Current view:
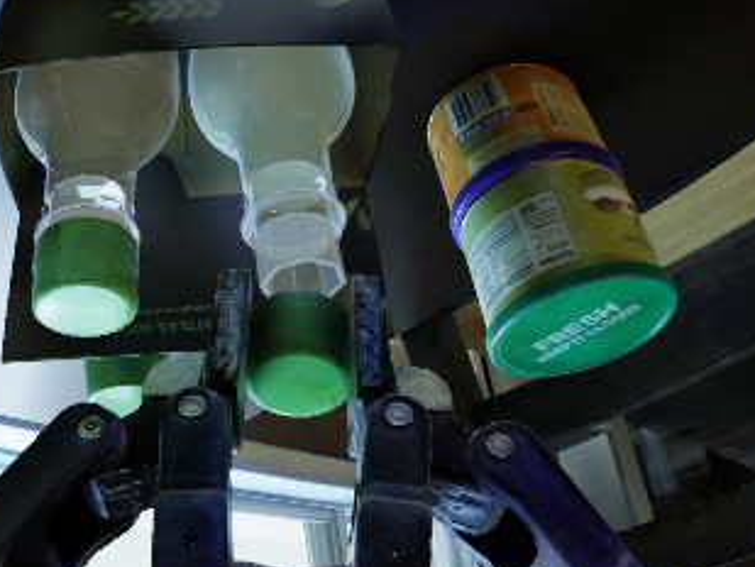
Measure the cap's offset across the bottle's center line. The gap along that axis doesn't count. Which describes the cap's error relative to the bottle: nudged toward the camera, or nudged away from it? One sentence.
It's nudged away from the camera.
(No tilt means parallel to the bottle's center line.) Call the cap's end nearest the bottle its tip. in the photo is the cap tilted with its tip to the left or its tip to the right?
right
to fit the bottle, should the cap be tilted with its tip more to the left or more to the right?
left
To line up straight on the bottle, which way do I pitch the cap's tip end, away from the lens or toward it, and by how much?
Toward the lens, 15°
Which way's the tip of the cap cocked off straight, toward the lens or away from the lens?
Away
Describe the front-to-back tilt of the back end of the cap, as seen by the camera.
Leaning toward the camera
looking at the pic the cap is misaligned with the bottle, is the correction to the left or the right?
to the right
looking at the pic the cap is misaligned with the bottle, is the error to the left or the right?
to the left
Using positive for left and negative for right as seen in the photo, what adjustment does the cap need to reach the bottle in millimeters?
-2 mm
